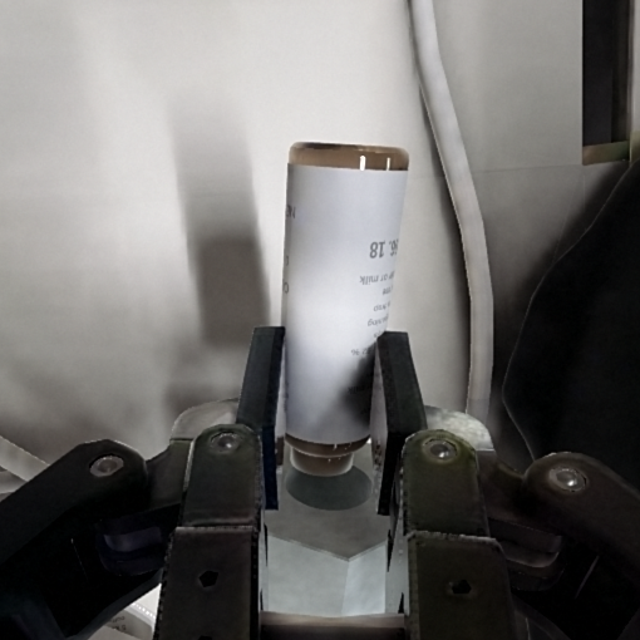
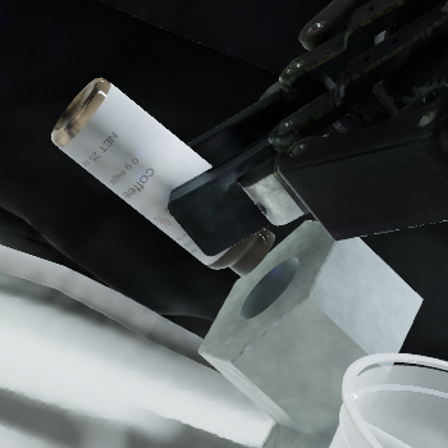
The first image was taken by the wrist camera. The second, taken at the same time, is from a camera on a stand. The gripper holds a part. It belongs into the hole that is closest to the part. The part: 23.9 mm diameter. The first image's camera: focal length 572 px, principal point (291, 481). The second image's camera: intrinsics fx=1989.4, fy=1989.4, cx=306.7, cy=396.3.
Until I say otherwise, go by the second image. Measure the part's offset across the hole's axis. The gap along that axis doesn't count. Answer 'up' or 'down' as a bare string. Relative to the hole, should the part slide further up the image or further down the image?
down
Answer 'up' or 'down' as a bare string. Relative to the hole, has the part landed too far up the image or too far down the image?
up
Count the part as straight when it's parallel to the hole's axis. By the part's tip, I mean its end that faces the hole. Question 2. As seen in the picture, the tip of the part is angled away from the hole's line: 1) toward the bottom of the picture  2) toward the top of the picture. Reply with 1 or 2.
2
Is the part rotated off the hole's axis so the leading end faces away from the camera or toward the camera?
Toward
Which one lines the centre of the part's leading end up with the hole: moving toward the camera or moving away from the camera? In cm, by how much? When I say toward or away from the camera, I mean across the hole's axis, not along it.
Away, 0.60 cm
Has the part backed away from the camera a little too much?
No
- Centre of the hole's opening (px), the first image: (328, 483)
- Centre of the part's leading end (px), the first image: (321, 460)
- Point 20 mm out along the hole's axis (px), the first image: (335, 420)
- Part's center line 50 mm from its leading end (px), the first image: (340, 253)
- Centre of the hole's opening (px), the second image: (269, 288)
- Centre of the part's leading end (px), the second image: (257, 255)
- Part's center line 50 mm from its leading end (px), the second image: (128, 150)
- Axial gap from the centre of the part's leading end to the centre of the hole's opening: 1.18 cm
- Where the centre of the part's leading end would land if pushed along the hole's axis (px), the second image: (284, 281)
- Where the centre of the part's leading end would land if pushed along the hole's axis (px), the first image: (317, 497)
